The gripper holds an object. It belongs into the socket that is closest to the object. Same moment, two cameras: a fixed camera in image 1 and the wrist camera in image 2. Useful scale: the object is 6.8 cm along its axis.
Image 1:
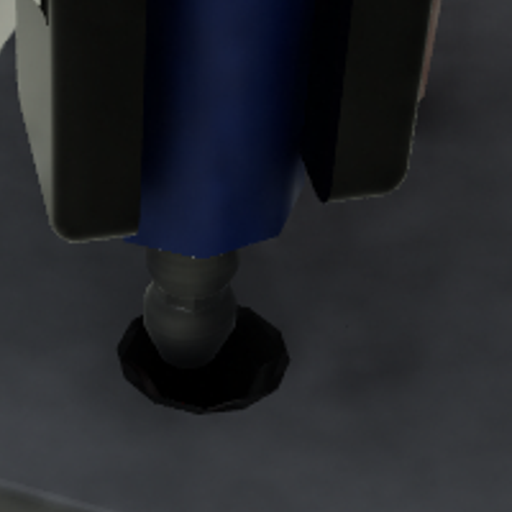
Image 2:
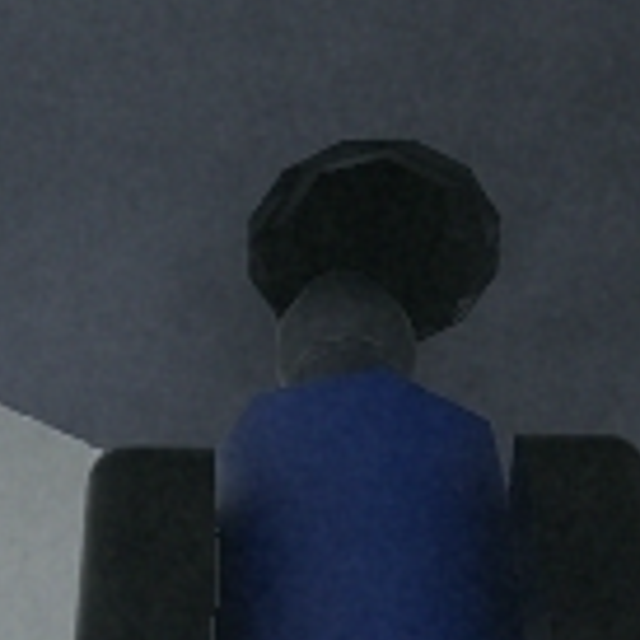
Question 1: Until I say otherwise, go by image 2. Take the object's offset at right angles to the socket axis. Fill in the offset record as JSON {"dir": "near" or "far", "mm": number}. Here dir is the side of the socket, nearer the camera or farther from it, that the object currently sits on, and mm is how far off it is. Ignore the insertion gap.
{"dir": "far", "mm": 1.9}

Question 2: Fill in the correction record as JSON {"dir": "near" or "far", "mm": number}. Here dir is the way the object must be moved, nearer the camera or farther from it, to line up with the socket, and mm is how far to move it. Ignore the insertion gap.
{"dir": "near", "mm": 1.9}

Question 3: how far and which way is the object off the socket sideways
2.3 mm left
